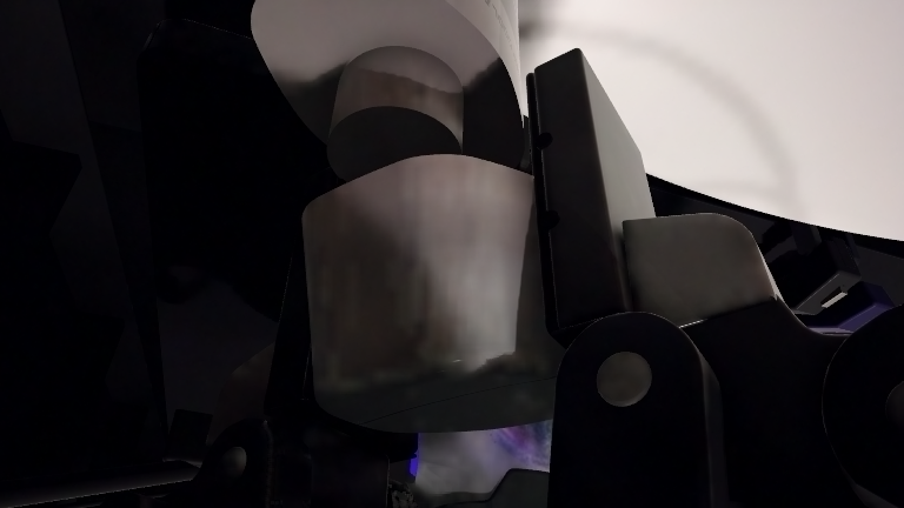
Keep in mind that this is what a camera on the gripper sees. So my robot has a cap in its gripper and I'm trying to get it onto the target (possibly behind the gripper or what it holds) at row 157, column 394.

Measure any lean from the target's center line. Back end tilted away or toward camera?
away
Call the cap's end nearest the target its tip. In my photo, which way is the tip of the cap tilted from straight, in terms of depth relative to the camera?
Toward the camera
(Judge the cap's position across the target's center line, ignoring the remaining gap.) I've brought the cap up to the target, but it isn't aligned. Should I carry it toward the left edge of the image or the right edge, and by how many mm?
The left edge, 10 mm
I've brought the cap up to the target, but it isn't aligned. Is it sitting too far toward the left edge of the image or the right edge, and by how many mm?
The right edge, 10 mm
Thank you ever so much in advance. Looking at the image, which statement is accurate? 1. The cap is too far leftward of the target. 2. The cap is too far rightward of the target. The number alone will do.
2
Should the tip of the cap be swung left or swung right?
It should be swung right.
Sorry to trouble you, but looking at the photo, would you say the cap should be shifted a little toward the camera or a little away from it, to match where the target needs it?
toward
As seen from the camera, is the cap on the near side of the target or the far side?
far
